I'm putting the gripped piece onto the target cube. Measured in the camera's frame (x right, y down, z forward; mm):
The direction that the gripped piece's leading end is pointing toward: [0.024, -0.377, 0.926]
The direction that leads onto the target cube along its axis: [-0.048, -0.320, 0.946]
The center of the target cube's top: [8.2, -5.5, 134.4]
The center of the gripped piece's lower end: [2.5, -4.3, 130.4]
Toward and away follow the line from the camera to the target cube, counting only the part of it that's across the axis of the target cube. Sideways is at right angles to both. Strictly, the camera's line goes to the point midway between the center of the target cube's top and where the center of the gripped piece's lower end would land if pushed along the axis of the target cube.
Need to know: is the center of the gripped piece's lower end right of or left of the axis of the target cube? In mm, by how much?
left, 6 mm

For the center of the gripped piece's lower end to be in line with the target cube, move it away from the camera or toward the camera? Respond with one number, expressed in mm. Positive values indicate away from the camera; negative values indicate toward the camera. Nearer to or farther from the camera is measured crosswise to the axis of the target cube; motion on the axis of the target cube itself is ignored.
2

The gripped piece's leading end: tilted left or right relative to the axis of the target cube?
right

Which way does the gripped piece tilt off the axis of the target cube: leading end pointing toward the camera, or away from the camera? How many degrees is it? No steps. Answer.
toward, 2°
